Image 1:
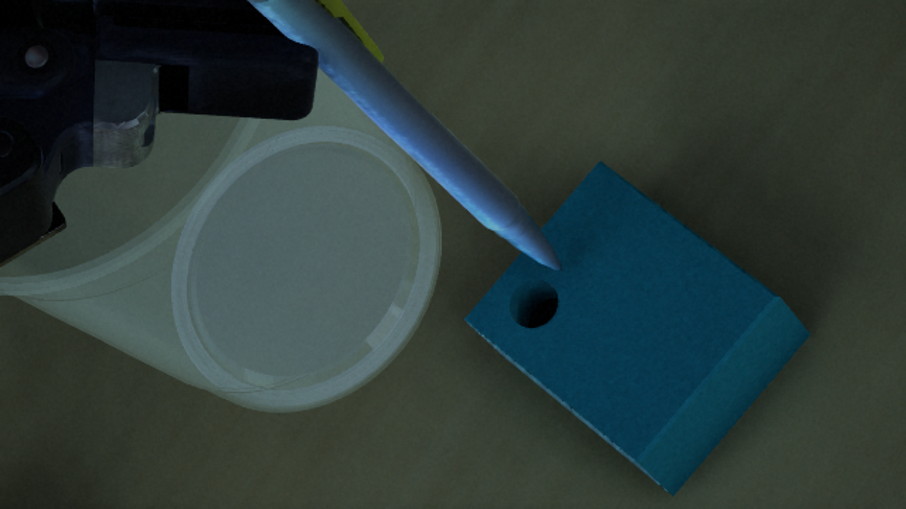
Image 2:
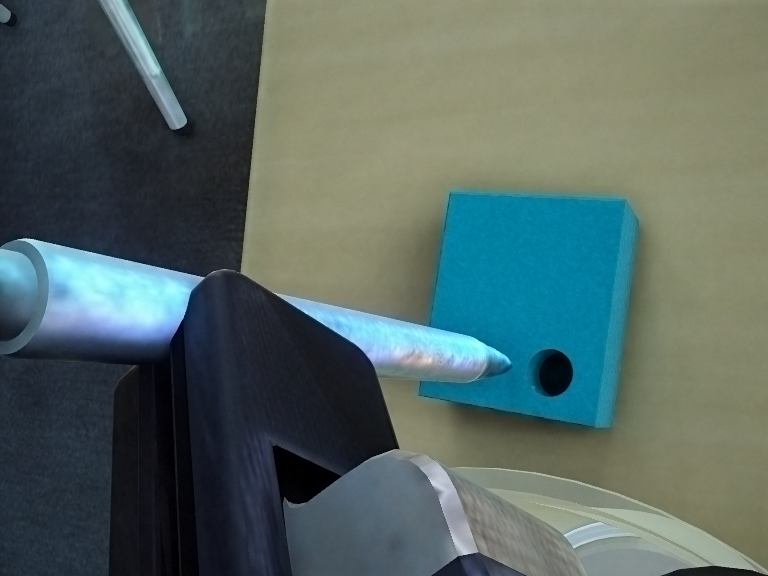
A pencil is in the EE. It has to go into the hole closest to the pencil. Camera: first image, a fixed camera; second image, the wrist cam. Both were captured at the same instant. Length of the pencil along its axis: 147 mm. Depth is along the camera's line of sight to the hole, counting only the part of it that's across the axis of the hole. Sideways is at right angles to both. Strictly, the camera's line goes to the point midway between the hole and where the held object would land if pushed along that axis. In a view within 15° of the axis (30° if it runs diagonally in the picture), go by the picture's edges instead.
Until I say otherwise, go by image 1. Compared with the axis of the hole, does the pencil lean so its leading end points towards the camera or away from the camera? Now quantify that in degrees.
1° towards

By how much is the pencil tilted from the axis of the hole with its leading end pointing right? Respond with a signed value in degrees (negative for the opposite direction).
1

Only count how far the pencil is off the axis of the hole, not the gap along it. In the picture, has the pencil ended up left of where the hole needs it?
No

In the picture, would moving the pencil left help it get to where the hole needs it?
Yes

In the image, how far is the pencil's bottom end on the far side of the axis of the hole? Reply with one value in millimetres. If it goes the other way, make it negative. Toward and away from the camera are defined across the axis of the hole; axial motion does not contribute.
1

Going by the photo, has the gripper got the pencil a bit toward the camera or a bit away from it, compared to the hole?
A bit away from the camera, 1 mm.
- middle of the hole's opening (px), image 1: [533, 303]
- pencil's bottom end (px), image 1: [560, 269]
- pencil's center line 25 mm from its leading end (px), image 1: [512, 221]
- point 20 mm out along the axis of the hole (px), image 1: [497, 267]
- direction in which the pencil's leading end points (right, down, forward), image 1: [0.40, 0.37, 0.84]
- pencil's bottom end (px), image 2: [510, 365]
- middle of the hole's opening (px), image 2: [549, 372]
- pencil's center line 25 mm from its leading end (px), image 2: [474, 359]
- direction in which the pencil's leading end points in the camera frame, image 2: [0.43, 0.14, 0.89]
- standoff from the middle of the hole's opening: 1 mm
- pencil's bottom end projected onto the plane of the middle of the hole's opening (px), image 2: [512, 366]
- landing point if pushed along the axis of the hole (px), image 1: [562, 271]

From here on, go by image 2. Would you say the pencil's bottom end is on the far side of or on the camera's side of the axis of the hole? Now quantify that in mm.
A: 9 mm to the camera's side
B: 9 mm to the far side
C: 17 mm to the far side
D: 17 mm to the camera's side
B

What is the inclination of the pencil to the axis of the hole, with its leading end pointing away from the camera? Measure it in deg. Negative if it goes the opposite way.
1

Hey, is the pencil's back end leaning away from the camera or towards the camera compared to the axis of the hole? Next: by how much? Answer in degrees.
1° towards
